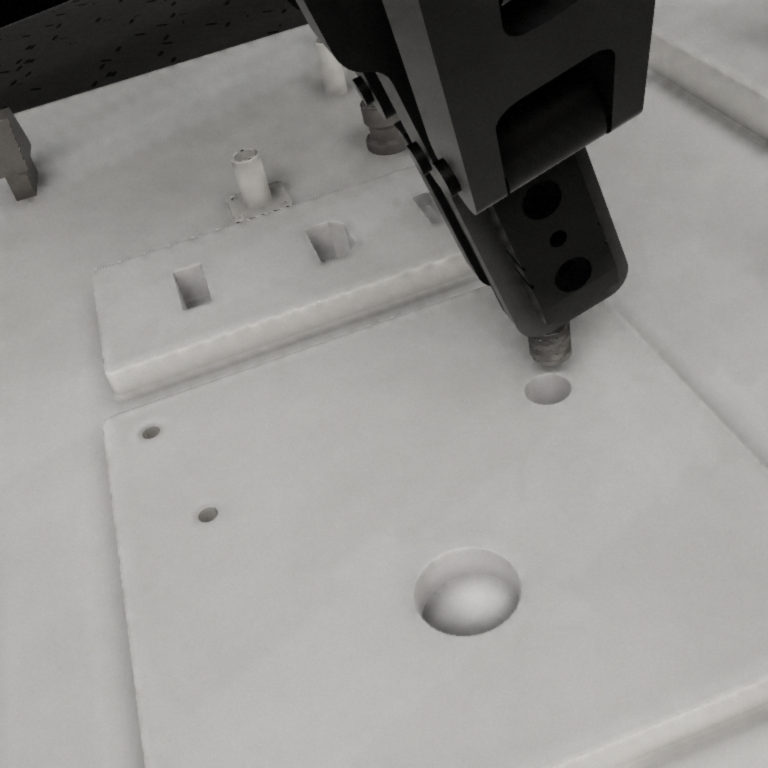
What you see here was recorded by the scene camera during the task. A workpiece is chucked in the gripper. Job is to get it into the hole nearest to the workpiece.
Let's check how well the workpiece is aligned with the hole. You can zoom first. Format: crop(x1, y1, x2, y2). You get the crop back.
crop(500, 330, 610, 440)
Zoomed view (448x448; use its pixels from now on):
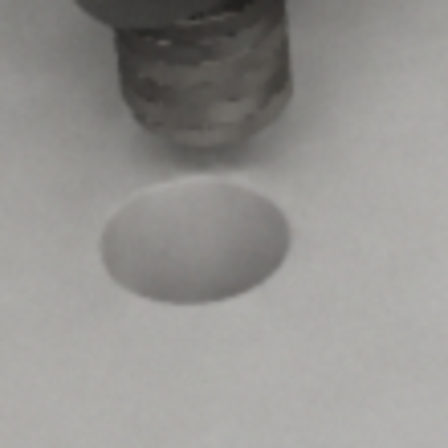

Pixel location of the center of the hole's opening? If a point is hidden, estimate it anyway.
(194, 238)

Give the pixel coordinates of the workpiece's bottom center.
(206, 91)

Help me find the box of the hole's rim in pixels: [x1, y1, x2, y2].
[101, 178, 287, 300]

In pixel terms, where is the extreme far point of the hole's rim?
(188, 178)

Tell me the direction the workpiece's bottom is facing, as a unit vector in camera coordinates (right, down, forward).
[0.18, 0.75, 0.64]

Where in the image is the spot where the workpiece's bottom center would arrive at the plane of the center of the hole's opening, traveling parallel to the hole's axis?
(213, 159)

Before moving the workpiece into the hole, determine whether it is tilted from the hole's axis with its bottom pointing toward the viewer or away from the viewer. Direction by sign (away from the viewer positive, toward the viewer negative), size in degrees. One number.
0

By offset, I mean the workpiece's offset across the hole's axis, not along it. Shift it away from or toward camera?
Toward

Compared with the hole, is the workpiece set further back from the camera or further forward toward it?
Further back

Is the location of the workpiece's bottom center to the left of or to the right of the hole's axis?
right

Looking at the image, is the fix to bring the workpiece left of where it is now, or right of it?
The fix is to bring it left.

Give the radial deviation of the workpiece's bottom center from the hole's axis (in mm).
5.9
